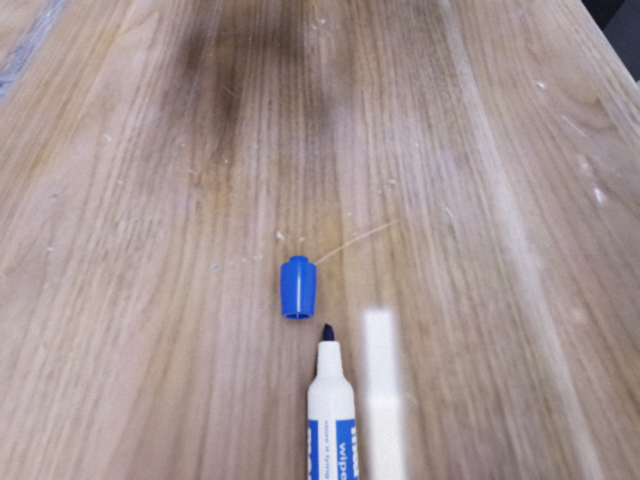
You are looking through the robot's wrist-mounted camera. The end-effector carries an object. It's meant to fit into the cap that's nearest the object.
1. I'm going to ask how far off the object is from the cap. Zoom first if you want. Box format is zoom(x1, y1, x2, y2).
zoom(230, 270, 390, 430)
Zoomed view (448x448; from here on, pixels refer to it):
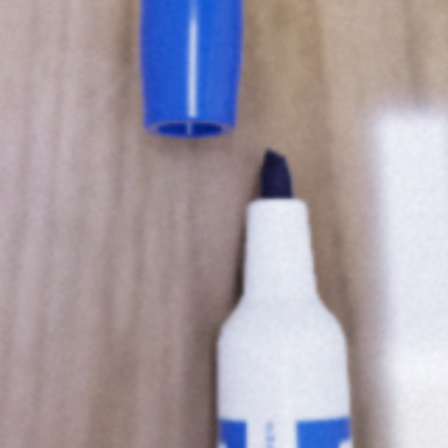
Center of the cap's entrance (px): [189, 129]
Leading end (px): [271, 146]
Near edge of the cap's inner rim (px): [188, 122]
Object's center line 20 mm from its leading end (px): [275, 285]
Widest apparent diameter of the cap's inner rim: 65 px
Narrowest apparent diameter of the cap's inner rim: 13 px
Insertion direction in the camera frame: [-0.02, -0.90, 0.44]
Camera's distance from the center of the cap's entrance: 14.2 cm
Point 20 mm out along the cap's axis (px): [187, 261]
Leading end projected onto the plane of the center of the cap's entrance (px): [271, 122]
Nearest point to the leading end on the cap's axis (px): [189, 152]
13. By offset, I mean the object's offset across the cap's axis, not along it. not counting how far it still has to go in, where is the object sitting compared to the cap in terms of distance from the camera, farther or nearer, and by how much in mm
nearer, 4.6 mm
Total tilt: 1 degree
